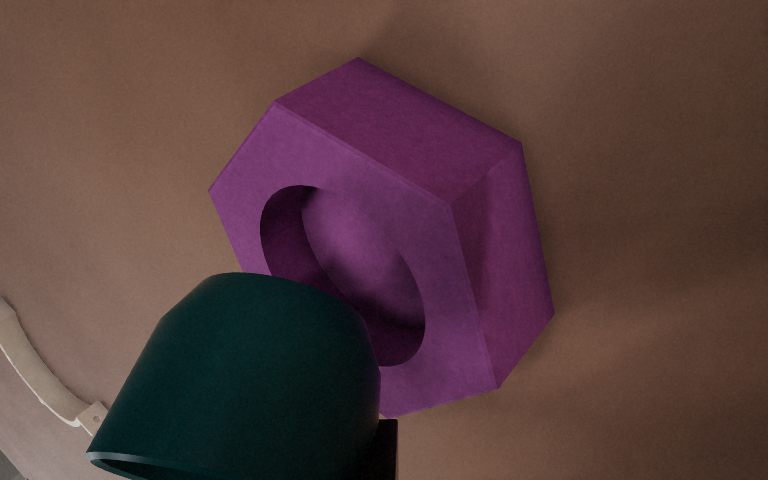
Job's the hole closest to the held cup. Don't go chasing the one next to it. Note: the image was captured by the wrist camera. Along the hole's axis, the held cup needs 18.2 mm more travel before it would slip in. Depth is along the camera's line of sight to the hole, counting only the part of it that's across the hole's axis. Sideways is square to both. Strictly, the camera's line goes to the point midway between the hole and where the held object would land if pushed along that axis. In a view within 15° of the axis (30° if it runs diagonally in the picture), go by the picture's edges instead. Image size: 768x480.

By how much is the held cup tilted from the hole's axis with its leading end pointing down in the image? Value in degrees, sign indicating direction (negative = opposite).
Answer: -33

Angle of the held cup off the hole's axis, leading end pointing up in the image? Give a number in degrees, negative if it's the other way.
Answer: 33

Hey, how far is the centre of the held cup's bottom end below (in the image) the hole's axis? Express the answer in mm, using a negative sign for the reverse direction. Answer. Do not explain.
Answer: -2.7

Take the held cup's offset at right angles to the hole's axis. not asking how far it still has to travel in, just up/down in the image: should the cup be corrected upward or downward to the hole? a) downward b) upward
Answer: a

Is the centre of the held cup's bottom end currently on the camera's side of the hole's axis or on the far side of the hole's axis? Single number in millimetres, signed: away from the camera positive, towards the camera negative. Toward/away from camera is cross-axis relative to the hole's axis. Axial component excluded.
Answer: 0.9

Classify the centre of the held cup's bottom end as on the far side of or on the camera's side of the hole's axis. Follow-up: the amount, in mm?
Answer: Far side, 0.9 mm
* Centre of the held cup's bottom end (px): (282, 312)
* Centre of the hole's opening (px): (336, 280)
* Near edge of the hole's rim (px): (389, 238)
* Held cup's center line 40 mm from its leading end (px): (237, 472)
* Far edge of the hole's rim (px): (296, 313)
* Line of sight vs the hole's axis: 57°
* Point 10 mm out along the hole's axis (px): (312, 301)
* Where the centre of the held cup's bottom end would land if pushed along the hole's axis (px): (329, 274)
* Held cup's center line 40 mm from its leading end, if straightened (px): (155, 416)
